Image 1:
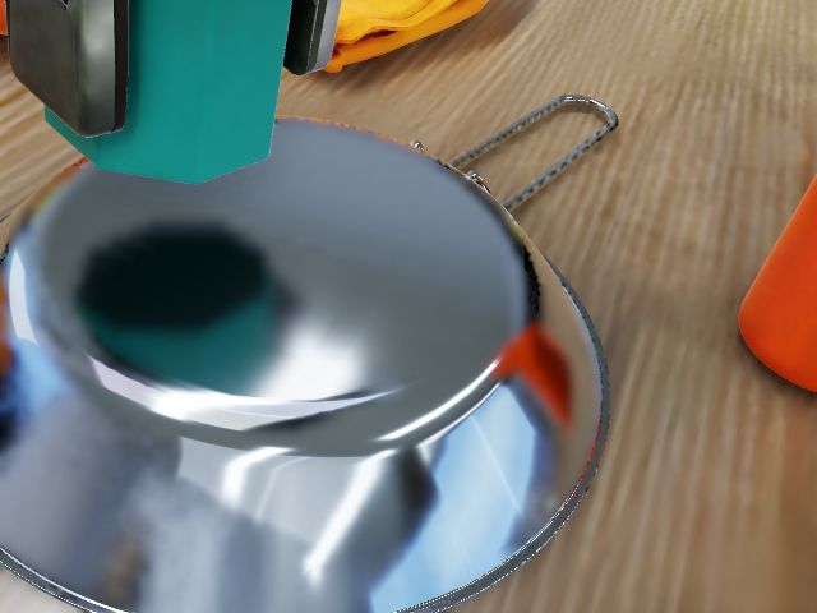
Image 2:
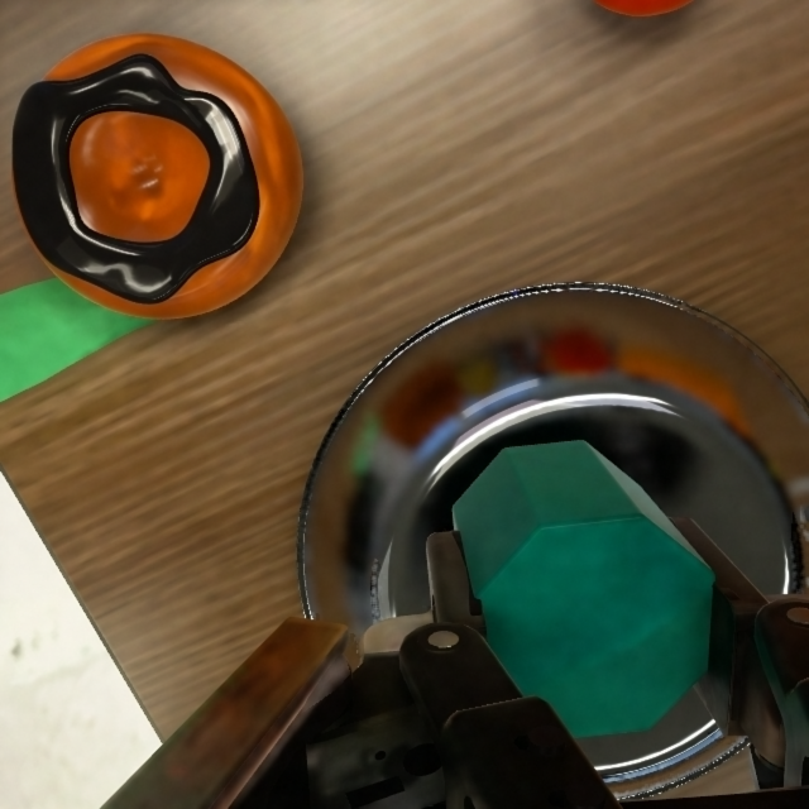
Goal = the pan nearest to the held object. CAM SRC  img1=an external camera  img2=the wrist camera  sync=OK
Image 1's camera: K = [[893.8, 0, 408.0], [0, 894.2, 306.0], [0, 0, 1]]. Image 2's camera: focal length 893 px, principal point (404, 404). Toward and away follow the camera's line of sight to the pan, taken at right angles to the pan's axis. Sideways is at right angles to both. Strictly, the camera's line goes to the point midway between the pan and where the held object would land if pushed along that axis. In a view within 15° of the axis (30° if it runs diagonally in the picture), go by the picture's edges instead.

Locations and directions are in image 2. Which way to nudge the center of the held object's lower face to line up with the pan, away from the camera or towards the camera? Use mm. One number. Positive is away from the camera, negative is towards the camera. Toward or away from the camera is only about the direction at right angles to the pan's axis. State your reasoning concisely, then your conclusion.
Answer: Image 2: leading end at (548, 532), pan at (584, 601)
Image 1: leading end at (166, 117), pan at (285, 240)
Let g be the gap along the axis, d the offset away from image 2's camera, and s the offset to the right in image 2
s ≈ -1.2 mm
In image 2 it looks -14.8 mm out along the axis: 0.42 g + 0.91 d + 0.01 s = -14.8
In image 1 it looks 20.1 mm out along the axis: 0.79 g - 0.29 d + 0.55 s = 20.1
Solving: g = 17.4 mm, d = -24.3 mm
Answer: 24.3
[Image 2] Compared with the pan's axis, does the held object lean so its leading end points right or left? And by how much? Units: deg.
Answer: left, 1 degree
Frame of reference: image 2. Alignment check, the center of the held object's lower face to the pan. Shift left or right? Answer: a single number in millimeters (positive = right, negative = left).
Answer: 1.2
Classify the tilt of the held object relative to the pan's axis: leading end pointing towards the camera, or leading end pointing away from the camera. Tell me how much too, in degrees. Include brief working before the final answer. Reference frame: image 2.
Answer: If it were straight, the held object would be seen about 20° from end-on
It's seen about 25° from end-on
Its rear end leans 25 - 20 = 5° away from the camera, so its leading end points towards the camera
Answer: towards, 5 degrees
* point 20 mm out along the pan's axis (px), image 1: (291, 147)
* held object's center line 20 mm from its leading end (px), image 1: (171, 12)
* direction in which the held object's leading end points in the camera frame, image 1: [-0.22, 0.72, 0.66]
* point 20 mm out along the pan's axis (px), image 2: (602, 641)
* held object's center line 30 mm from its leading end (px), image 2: (582, 602)
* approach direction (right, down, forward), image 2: [0.02, -0.18, 0.98]
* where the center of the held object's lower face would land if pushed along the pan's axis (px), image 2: (537, 506)
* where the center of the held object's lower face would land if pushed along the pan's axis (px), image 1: (169, 198)
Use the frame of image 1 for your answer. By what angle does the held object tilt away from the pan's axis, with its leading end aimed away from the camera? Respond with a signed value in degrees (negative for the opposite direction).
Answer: 2
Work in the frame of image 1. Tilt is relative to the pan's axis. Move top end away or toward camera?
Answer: away
